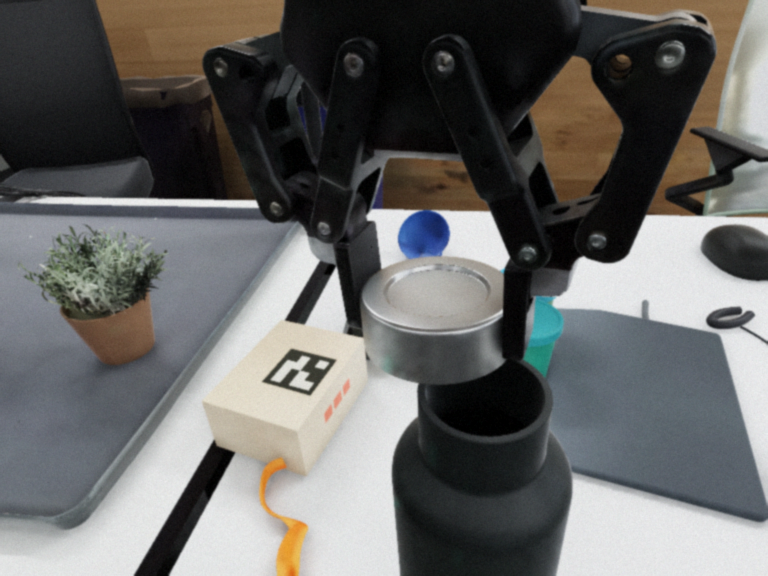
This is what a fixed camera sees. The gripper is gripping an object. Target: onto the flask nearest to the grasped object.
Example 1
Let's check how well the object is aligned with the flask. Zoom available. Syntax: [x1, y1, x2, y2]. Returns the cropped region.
[290, 210, 620, 540]
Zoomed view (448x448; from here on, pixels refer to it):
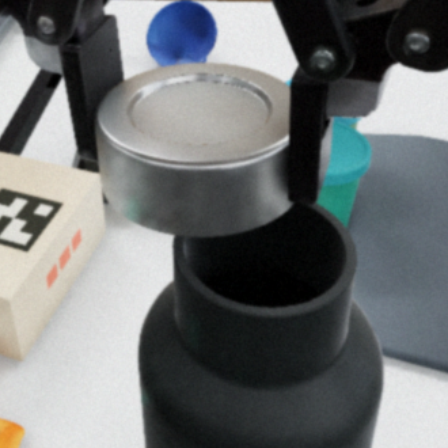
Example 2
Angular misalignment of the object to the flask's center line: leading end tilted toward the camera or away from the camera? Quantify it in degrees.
4° toward
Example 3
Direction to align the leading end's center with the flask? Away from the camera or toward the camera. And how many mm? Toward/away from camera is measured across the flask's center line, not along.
15.7 mm toward
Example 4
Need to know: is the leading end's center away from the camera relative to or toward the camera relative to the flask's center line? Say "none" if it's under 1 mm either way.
away
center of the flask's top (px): [263, 245]
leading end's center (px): [200, 174]
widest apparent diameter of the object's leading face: 203 px
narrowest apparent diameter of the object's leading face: 115 px
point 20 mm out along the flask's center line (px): [266, 186]
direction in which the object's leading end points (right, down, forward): [0.07, 0.87, 0.48]
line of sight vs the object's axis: 56°
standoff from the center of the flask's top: 11.1 mm
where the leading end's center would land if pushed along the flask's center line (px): [200, 204]
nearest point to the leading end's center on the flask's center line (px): [264, 213]
